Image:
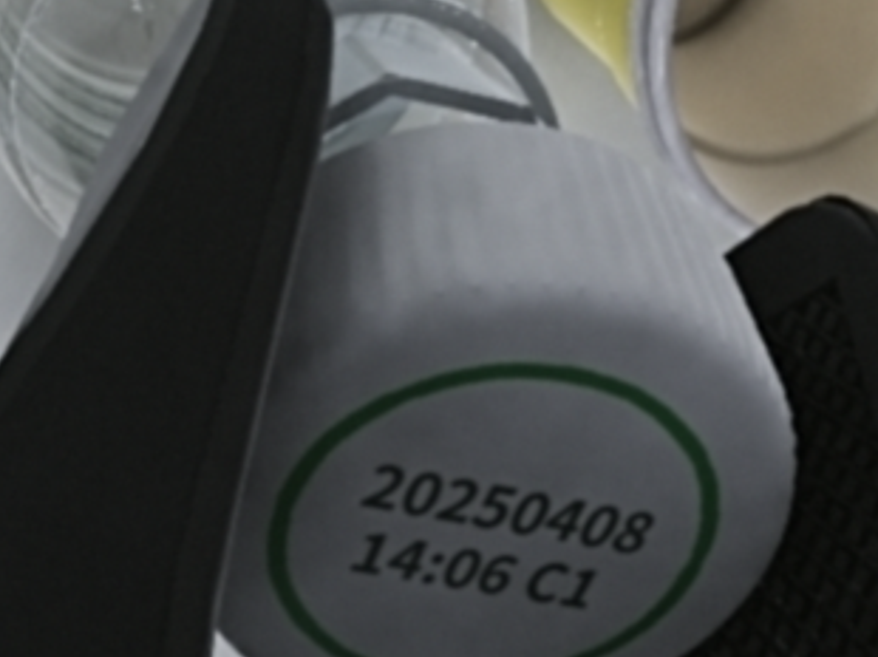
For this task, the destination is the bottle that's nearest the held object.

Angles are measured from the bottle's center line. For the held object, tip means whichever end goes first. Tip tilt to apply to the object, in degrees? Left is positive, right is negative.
+10°

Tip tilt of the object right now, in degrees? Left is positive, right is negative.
-10°

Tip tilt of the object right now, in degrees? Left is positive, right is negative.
-10°

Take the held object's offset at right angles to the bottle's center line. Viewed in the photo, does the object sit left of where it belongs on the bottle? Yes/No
Yes

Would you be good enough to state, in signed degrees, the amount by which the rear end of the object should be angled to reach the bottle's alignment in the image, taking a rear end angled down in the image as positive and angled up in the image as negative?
-13°

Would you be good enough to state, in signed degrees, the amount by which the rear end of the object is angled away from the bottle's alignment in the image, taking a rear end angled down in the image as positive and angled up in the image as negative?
+13°
